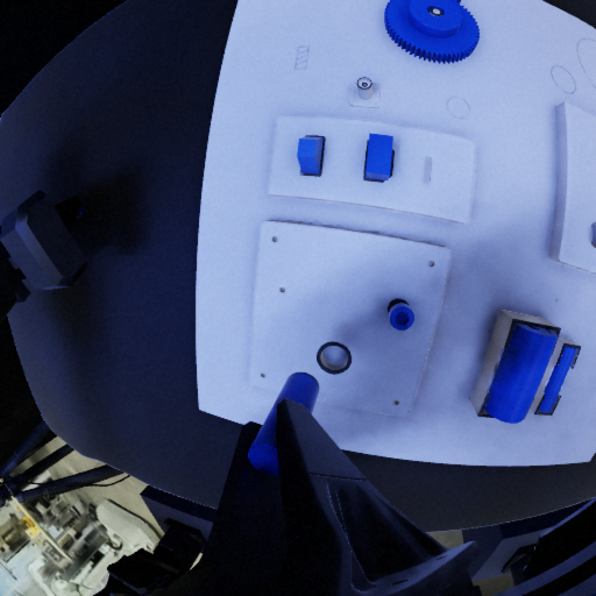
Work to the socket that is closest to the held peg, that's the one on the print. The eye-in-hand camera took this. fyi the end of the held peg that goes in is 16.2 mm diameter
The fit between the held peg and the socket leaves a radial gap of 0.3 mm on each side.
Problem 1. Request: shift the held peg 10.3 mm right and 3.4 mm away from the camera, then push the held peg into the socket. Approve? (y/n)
Yes. It's already straight, so go ahead.
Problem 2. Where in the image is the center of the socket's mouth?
[334, 358]
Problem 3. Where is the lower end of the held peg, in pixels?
[302, 386]
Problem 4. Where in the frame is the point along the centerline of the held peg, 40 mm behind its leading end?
[278, 443]
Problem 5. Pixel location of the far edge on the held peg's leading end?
[298, 399]
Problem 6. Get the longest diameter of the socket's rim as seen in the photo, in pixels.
28 px
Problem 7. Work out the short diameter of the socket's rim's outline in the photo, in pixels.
25 px
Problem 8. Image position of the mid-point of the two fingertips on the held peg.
[272, 417]
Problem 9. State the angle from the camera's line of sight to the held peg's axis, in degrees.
34°
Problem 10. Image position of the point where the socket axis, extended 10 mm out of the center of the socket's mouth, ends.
[331, 365]
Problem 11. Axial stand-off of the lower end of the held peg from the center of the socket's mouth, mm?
46.5 mm
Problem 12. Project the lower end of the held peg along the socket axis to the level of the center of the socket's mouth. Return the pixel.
[320, 348]
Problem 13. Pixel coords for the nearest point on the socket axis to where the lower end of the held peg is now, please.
[321, 399]
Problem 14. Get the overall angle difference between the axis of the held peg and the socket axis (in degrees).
1°
